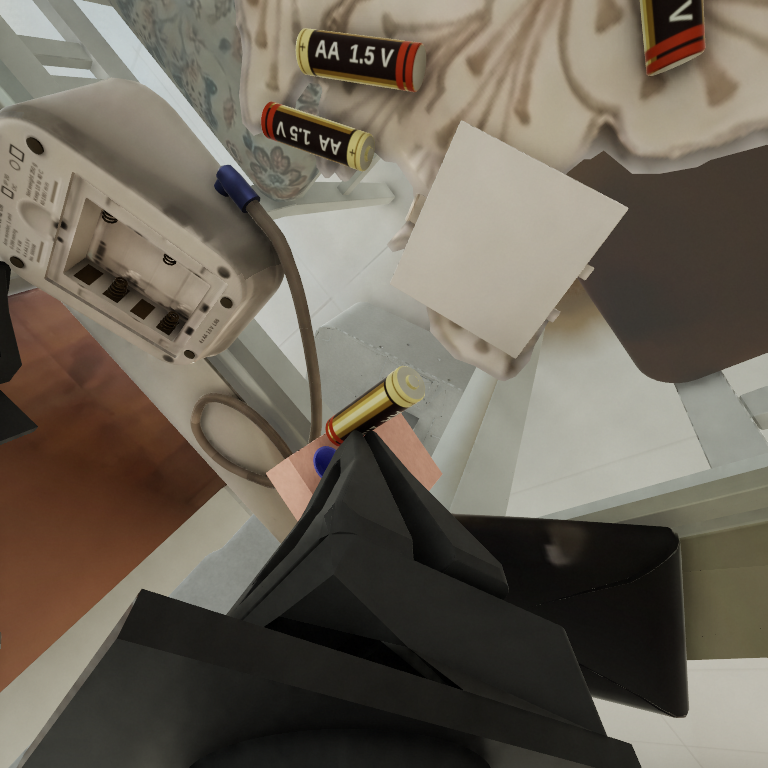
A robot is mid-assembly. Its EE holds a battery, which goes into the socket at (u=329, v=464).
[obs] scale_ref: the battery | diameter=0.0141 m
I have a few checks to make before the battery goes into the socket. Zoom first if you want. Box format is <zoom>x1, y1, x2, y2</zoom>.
<zoom>290, 330, 460, 500</zoom>
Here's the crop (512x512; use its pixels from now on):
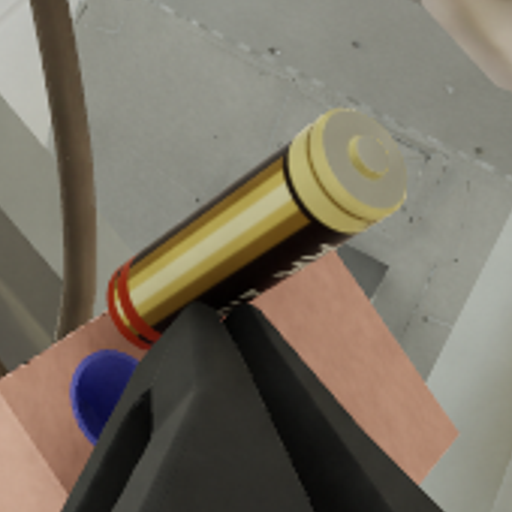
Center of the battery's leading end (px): (146, 307)
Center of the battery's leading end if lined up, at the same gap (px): (172, 371)
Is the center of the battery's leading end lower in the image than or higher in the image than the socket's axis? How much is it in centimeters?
0.96 cm higher
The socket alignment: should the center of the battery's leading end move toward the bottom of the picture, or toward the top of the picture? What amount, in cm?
0.96 cm down
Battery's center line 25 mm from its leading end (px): (247, 239)
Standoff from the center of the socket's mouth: 1.32 cm
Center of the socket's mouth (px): (119, 403)
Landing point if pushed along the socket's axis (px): (95, 343)
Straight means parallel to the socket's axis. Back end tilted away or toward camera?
toward
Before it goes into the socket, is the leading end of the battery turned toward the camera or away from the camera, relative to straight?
away
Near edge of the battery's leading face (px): (112, 328)
